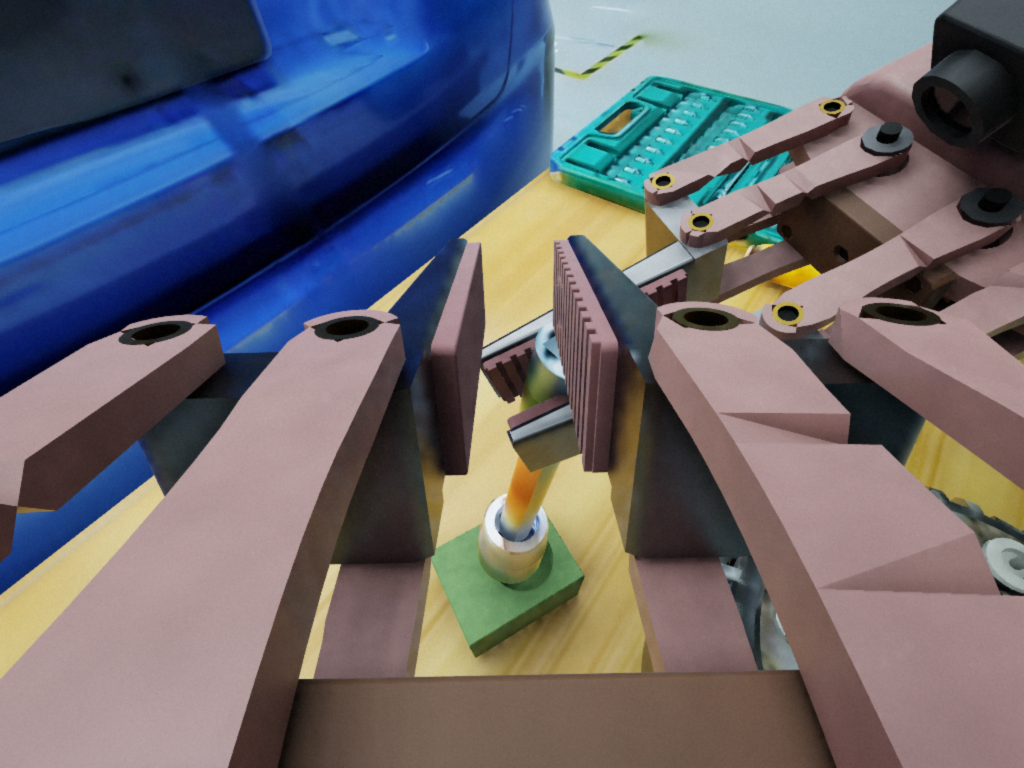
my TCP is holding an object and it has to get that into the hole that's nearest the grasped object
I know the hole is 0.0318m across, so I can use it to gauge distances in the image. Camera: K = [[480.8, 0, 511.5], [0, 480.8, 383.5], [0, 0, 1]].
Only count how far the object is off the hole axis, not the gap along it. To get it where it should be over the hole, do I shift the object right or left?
right

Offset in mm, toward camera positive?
2 mm

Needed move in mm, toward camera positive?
-2 mm

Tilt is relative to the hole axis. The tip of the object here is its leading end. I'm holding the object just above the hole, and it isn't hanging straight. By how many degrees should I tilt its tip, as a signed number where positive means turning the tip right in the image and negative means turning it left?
6°

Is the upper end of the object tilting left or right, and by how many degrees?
Right, 6 degrees

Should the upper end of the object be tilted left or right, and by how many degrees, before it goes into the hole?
Left, 6 degrees

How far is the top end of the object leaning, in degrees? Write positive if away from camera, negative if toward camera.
+2°

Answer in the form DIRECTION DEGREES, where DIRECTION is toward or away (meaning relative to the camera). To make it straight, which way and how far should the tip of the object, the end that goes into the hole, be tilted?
away 2
